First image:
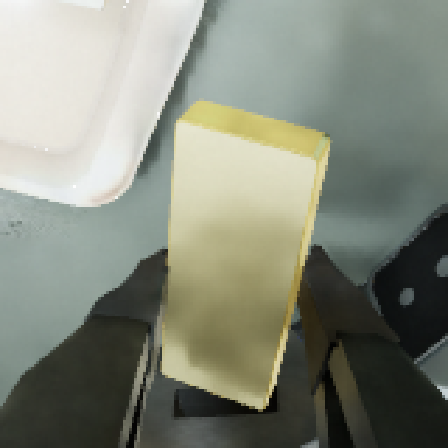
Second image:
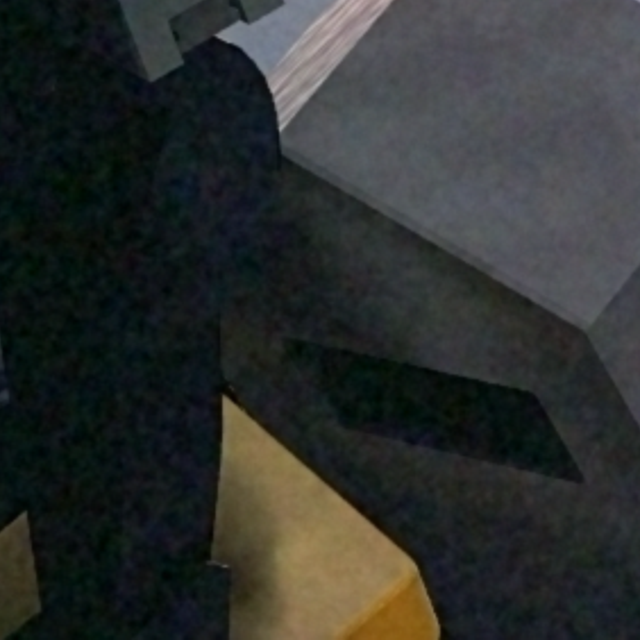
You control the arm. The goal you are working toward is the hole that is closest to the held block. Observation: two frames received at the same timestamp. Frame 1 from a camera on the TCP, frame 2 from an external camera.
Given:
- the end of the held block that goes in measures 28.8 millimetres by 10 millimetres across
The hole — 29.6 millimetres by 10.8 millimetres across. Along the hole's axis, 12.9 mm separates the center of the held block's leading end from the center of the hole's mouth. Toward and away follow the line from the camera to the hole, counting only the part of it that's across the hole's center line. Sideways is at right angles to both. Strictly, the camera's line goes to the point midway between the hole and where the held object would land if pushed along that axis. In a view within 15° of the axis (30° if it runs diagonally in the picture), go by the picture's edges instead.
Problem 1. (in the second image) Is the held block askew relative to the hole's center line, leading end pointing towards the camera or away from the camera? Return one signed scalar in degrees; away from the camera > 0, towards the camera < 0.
-10
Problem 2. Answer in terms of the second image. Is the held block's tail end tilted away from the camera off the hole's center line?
Yes
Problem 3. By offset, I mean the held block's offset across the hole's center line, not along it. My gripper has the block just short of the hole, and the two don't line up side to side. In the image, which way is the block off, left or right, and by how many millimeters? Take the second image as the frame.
Left, 2.2 mm
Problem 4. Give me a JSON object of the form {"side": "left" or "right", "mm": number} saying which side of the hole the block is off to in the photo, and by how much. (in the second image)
{"side": "left", "mm": 2.2}
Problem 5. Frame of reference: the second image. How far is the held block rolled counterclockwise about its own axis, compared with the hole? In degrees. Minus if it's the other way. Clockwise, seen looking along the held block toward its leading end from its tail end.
-19
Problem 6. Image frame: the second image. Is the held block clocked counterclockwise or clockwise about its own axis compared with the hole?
Clockwise
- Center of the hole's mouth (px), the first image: (225, 401)
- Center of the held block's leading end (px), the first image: (218, 379)
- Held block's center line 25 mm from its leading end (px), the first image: (227, 316)
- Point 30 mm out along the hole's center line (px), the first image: (206, 329)
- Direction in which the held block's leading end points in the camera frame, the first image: [-0.09, 0.86, 0.50]
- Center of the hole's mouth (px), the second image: (430, 409)
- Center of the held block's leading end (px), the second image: (321, 500)
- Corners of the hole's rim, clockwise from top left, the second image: (276, 334), (534, 392), (589, 485), (332, 424)
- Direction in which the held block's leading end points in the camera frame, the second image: [0.73, -0.61, 0.31]
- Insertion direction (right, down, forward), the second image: [0.55, -0.68, 0.48]
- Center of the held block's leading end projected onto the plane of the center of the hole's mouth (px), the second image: (414, 386)
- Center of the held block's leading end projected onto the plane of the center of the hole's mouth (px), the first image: (225, 408)
